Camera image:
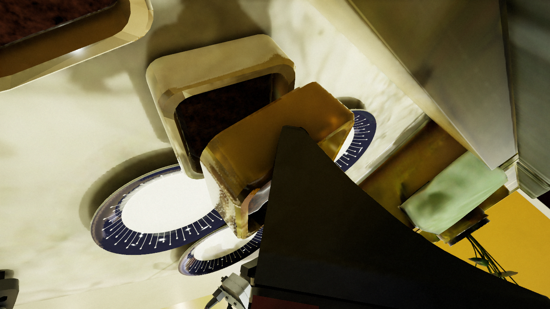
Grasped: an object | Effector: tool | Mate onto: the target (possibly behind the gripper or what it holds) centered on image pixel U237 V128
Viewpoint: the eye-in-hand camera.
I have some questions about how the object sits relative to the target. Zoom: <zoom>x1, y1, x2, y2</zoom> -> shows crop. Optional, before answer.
<zoom>120, 0, 390, 270</zoom>
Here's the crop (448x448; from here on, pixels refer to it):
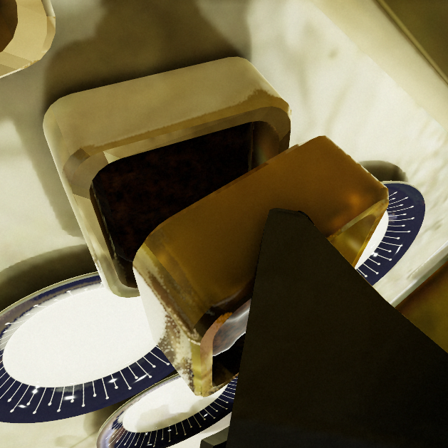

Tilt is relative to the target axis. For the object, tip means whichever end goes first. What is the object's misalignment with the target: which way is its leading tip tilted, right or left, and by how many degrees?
Left, 11 degrees

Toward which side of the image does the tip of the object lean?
Left

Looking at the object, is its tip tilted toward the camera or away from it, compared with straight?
toward

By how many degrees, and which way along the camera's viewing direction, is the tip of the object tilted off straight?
11° toward the camera

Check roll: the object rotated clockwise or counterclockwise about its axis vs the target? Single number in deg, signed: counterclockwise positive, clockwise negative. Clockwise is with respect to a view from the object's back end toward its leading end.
+1

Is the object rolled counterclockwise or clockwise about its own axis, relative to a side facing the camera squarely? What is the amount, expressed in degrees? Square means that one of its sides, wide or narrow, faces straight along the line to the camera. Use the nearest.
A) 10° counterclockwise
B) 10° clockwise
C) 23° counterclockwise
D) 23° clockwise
D

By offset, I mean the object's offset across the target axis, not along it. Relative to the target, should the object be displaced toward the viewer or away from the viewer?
Toward the viewer

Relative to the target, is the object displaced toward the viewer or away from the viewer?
Away from the viewer

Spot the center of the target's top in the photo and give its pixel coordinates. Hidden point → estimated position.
[195, 213]

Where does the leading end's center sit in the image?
[231, 243]

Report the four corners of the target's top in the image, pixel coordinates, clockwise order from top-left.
[56, 161], [296, 95], [279, 244], [115, 307]

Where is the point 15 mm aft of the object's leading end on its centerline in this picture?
[253, 267]

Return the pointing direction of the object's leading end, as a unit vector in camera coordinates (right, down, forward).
[-0.64, -0.69, 0.34]

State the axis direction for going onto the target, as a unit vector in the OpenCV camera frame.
[-0.45, -0.71, 0.53]

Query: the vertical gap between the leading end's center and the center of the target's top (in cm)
1.62 cm

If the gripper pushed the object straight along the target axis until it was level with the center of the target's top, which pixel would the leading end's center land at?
[215, 217]
